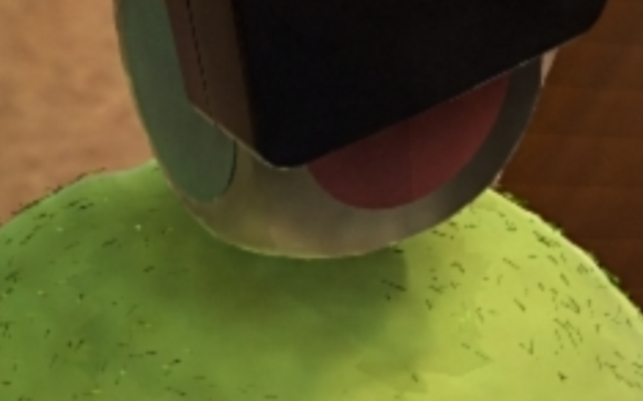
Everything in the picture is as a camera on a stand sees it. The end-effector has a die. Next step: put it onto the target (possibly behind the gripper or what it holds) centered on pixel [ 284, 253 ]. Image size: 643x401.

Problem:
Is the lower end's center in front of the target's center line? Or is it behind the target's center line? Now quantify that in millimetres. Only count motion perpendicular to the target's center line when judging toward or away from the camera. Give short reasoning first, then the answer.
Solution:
Lower end at (327, 167), target at (284, 253)
Gap along the axis ≈ 6.5 mm
Pushed straight on, it lands at (322, 252)
Its miss has a component of 2.2 px away from the viewer
Scale that way ≈ 11.21 px/mm
Offset = 2.2 / 11.21 = 0.2 mm
=> Behind, 0.2 mm
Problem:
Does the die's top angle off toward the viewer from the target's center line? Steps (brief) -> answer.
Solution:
Lower end at (327, 167)
10 mm back along its center line: (312, 15)
If it were straight, that would be at (335, 28)
The difference has a component of 14.5 px away from the viewer
At about 10.26 px/mm, that's 14.5 / 10.26 = 1.4 mm
Its top leans asin(1.4 / 10) = 8° that way, so its lower end points toward the viewer
=> No
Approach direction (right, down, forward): [-0.10, 0.87, 0.49]
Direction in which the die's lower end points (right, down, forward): [0.04, 0.93, 0.37]
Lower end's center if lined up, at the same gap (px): (288, 167)
